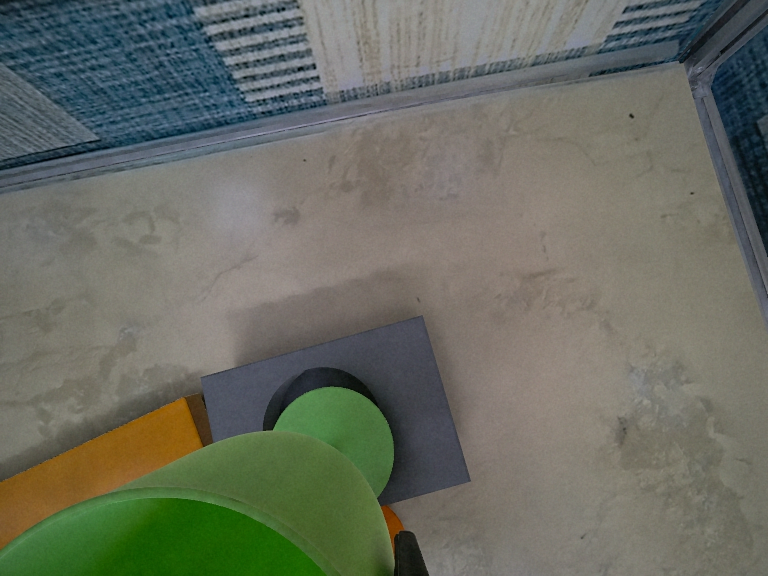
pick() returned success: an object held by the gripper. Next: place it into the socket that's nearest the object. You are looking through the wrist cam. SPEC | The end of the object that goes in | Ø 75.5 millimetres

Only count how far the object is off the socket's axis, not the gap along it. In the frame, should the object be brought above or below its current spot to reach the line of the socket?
Above
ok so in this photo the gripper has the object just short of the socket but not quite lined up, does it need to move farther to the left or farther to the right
farther to the left
